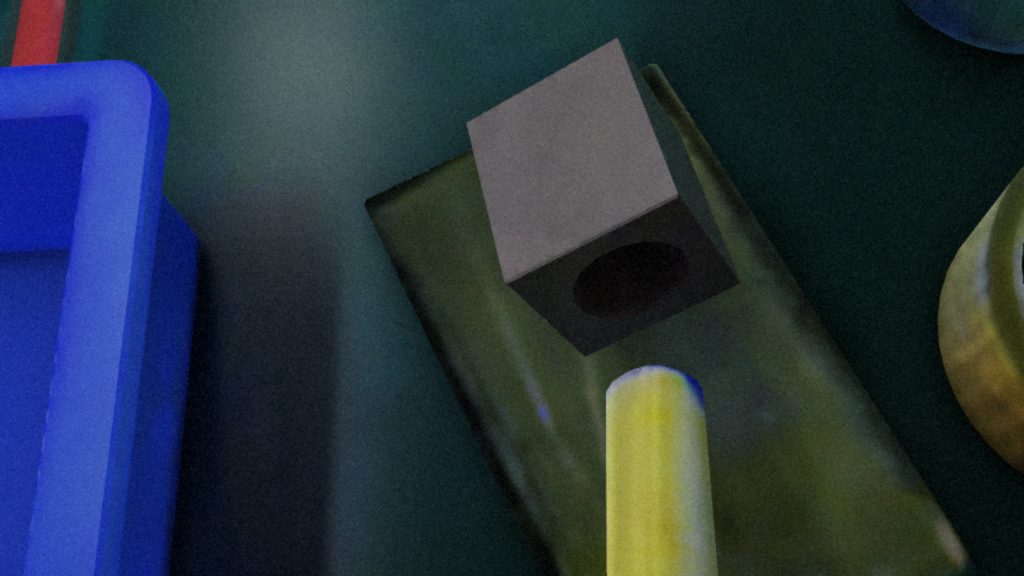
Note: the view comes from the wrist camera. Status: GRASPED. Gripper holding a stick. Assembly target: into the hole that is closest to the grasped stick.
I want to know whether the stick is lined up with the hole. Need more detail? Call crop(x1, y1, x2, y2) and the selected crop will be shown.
crop(380, 126, 830, 576)
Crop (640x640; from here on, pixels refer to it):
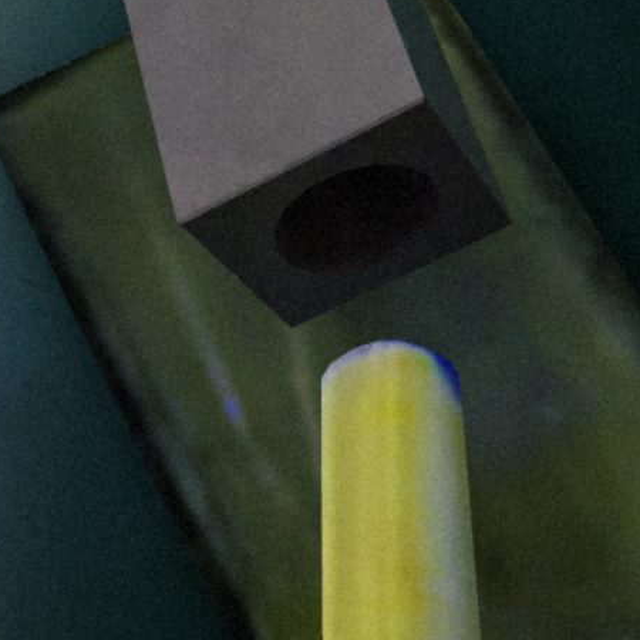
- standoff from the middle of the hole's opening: 18.5 mm
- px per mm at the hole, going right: 6.5
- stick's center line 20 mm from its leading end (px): [394, 480]
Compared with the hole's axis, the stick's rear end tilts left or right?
left
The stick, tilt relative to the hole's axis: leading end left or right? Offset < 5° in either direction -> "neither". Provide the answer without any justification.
right
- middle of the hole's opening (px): [358, 221]
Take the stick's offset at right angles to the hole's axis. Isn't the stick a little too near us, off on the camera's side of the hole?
No
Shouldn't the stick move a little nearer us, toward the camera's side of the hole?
Yes
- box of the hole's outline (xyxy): [274, 165, 442, 273]
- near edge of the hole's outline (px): [342, 171]
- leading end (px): [389, 369]
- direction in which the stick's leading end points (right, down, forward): [0.06, -0.74, 0.67]
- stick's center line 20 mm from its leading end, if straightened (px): [426, 483]
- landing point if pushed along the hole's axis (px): [358, 274]
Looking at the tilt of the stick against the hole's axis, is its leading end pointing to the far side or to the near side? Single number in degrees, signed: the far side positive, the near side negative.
9
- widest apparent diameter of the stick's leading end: 116 px
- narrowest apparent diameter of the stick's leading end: 69 px
